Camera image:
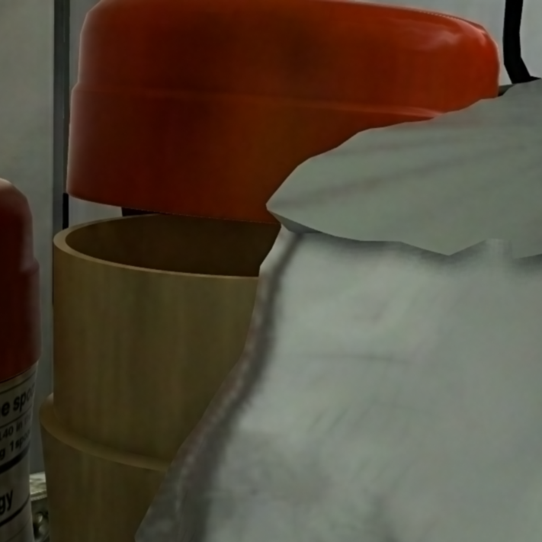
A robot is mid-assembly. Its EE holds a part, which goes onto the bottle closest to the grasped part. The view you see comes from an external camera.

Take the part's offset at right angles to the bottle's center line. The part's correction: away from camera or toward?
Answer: Toward the camera.
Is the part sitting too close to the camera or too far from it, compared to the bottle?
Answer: Too far
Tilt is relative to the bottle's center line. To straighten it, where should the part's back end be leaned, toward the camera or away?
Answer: It should be leaned toward the camera.
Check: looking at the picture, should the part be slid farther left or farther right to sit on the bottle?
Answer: Farther left
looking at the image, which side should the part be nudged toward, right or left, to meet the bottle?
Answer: left
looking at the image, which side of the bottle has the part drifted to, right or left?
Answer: right
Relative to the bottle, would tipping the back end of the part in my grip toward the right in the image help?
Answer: No
